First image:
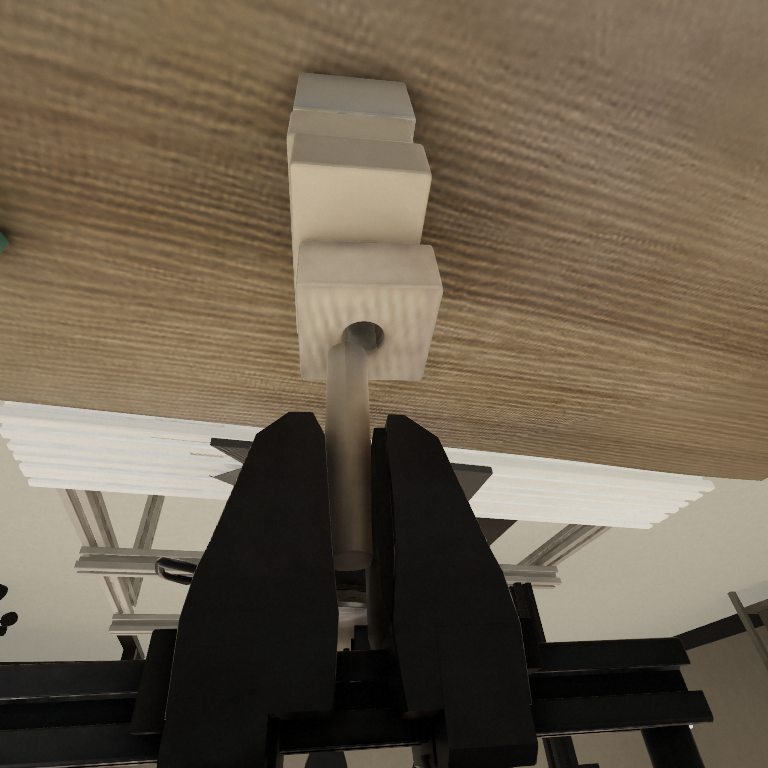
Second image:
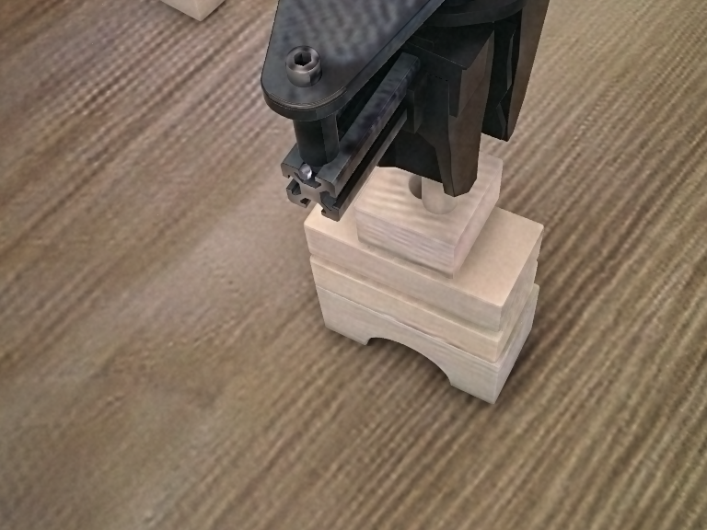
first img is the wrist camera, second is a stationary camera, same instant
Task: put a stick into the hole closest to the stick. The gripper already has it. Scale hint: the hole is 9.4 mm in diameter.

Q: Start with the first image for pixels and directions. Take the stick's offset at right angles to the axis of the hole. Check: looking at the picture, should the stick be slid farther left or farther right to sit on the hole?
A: Farther right
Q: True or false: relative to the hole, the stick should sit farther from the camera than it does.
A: False
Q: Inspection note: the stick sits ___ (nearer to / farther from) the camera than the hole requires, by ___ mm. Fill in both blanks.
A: Farther from, 5 mm
